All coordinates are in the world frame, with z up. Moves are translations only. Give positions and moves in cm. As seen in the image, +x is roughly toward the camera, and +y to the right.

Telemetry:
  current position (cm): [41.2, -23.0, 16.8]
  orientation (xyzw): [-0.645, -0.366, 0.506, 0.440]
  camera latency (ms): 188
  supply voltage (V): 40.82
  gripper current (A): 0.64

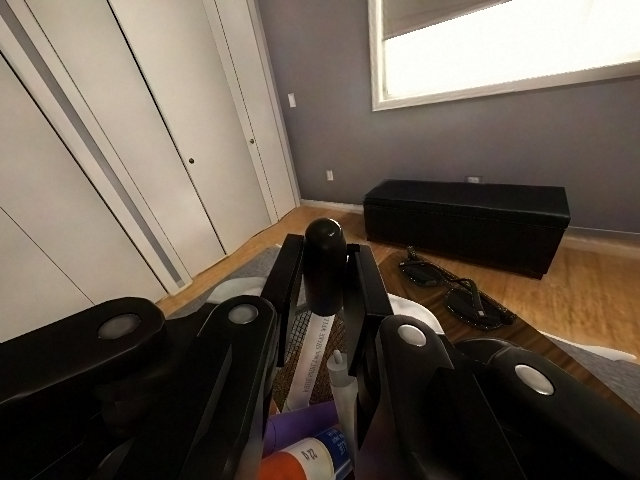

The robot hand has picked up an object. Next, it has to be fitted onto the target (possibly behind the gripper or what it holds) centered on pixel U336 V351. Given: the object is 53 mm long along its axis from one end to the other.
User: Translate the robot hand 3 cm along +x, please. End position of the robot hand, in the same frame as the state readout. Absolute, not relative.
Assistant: [44.2, -23.0, 16.8]

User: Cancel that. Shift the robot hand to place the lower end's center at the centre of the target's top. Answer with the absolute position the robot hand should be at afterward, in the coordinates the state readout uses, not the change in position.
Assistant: [41.4, -23.2, 12.9]
